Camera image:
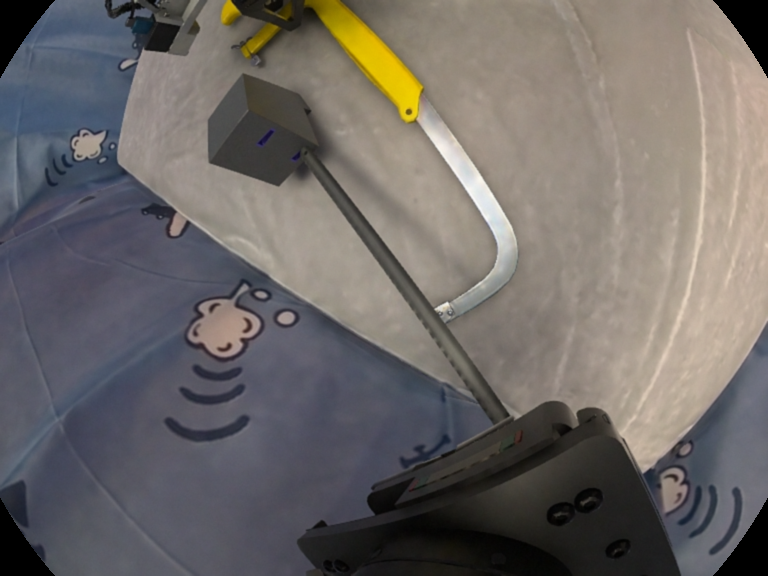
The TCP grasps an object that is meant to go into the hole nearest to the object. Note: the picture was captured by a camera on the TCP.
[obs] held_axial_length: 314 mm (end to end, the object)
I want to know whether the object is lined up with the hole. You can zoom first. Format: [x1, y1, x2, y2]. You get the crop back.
[260, 90, 360, 190]
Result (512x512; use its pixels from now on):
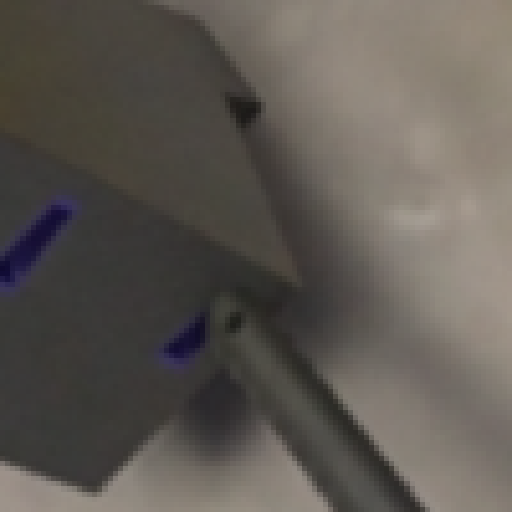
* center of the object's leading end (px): [217, 300]
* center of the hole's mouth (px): [206, 327]
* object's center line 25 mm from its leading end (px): [287, 390]
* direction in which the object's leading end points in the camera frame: [-0.55, -0.78, 0.31]
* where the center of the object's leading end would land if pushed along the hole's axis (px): [216, 297]

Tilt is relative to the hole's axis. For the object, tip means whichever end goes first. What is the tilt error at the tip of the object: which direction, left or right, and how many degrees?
Left, 11°

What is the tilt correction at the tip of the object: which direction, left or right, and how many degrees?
Right, 11°

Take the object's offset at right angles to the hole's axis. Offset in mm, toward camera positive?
5 mm

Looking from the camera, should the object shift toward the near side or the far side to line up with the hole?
Far side

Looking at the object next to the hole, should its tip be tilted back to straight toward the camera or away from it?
Its tip should be tilted back toward the camera.

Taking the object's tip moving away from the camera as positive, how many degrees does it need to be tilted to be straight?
-3°
